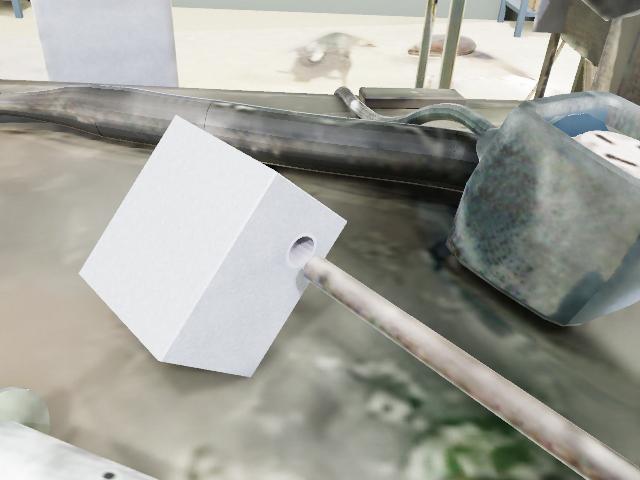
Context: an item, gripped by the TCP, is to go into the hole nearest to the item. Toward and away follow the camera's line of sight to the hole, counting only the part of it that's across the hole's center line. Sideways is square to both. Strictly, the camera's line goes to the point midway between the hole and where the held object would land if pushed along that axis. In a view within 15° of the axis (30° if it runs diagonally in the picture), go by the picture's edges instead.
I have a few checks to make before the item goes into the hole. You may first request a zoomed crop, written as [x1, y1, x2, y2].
[230, 200, 380, 350]
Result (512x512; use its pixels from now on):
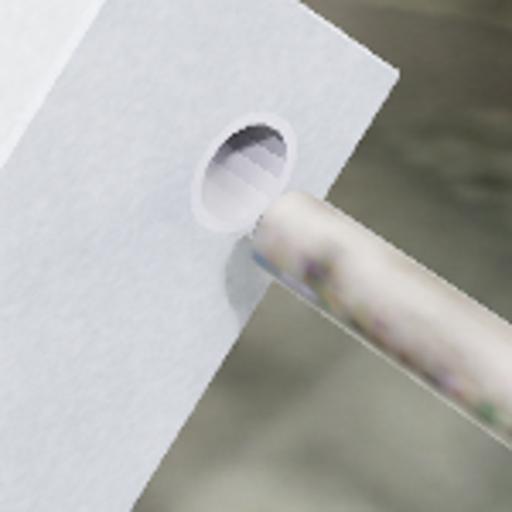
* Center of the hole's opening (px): (244, 173)
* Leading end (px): (278, 225)
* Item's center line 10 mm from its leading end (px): (368, 287)
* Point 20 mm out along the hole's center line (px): (417, 288)
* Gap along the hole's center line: 9 mm
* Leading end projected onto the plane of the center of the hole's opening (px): (208, 177)
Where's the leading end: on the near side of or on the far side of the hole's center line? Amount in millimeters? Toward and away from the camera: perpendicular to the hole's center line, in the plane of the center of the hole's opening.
4 mm to the near side
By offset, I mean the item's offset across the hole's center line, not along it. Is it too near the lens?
Yes
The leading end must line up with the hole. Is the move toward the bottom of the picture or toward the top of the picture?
Up
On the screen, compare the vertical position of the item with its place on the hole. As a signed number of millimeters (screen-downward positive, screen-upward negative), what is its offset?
+2 mm
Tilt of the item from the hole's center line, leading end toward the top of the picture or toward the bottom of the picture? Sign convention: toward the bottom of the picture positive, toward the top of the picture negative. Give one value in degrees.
0
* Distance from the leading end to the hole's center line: 4 mm
